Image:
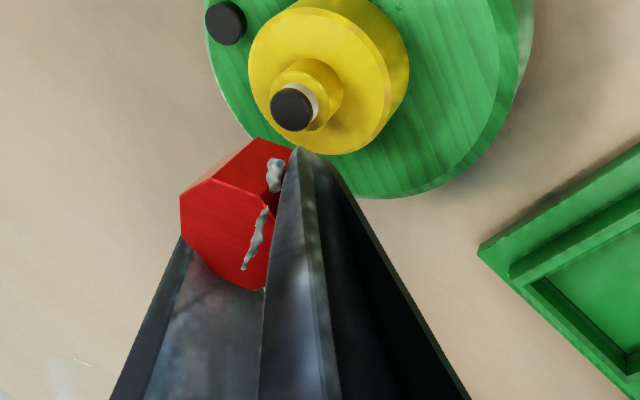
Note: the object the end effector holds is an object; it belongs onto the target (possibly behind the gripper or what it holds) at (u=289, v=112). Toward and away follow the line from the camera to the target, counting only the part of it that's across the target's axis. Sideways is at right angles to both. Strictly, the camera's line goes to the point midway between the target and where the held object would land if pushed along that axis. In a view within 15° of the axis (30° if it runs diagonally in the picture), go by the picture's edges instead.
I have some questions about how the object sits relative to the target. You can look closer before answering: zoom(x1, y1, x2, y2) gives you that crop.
zoom(150, 100, 380, 330)
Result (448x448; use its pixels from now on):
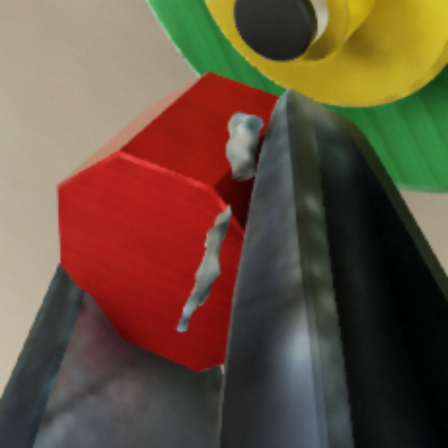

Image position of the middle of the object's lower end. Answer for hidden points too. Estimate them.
(245, 177)

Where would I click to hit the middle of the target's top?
(270, 23)

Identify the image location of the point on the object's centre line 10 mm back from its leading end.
(189, 237)

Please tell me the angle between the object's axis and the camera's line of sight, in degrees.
44

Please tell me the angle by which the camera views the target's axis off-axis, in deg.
38

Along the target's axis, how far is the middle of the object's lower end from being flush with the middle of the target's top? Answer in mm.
8.9 mm

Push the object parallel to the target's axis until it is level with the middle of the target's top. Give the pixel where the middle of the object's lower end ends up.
(288, 129)

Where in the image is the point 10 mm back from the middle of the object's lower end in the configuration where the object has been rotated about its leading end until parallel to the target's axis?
(191, 239)

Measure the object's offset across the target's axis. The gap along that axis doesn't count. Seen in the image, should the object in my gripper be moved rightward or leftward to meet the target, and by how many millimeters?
Leftward, 8.0 mm

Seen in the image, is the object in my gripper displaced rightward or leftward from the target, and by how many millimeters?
Rightward, 8.0 mm

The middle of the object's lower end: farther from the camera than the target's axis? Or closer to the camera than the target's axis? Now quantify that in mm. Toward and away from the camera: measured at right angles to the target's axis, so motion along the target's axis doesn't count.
7.6 mm farther
